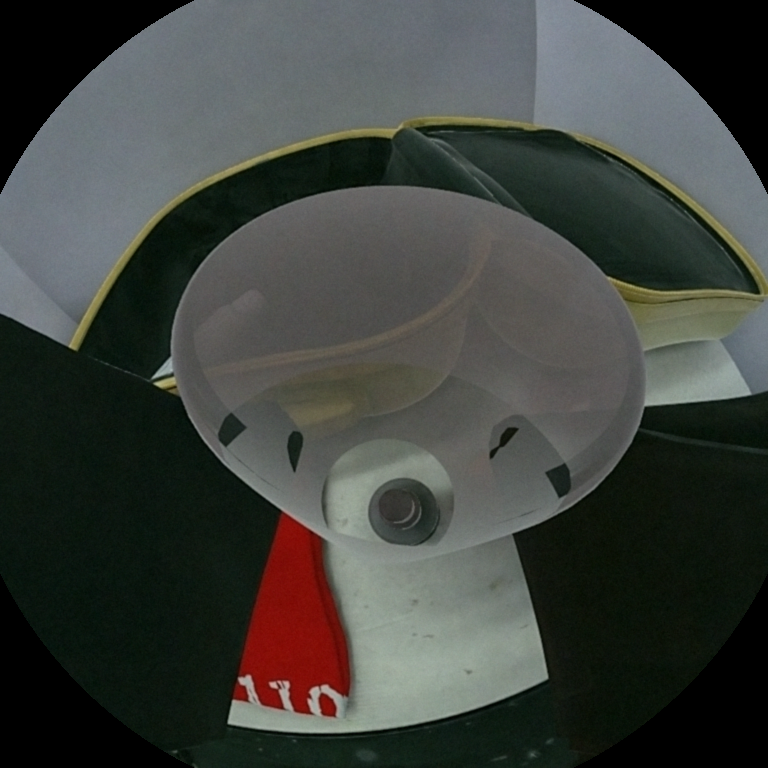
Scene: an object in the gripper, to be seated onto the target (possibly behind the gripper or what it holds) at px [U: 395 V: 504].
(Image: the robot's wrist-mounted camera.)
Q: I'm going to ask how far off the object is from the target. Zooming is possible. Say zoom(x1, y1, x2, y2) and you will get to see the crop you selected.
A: zoom(290, 430, 480, 620)
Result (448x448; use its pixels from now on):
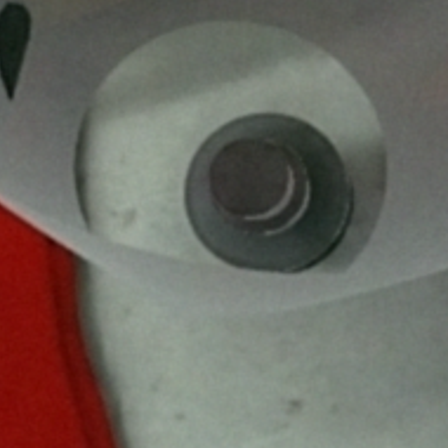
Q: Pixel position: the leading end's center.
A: (231, 162)
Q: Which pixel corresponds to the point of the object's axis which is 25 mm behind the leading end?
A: (239, 115)
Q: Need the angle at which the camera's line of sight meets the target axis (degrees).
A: 8
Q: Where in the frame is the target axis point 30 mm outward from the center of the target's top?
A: (226, 157)
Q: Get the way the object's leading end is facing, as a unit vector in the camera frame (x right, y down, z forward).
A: [-0.02, 0.58, 0.81]
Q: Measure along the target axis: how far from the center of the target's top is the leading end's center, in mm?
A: Unclear from nearly end-on: about 20 to 34 mm. A side view would settle it.
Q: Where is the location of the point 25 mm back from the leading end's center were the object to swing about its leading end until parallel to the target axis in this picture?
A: (205, 139)
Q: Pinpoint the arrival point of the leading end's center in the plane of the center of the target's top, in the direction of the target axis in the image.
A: (248, 176)
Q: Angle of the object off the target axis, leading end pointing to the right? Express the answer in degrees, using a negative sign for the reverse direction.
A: -10
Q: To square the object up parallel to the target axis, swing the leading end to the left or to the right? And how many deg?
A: 10° right
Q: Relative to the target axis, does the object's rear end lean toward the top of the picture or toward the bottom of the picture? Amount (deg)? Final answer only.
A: 7° up
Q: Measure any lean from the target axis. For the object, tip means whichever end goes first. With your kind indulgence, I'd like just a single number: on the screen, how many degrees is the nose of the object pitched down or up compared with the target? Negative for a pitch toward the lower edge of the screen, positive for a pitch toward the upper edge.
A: -7°
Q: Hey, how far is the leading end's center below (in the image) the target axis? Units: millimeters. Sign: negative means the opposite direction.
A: 0
